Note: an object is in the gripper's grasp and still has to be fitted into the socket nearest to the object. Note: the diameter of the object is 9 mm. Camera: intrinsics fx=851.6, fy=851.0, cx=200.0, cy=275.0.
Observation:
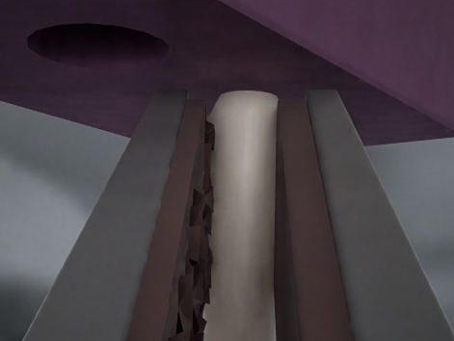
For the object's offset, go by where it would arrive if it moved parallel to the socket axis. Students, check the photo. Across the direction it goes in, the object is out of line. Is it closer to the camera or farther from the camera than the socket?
Farther
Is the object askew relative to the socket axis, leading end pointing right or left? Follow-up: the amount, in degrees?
0 deg
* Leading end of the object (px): (248, 93)
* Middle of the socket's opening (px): (99, 48)
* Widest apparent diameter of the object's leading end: 68 px
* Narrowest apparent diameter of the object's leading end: 17 px
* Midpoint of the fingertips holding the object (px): (244, 179)
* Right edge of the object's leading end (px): (282, 95)
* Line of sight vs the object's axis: 76 deg
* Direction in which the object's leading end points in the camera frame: [0.03, -1.00, 0.03]
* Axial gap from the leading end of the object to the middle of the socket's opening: 1 mm
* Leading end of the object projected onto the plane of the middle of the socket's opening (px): (248, 81)
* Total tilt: 1 deg
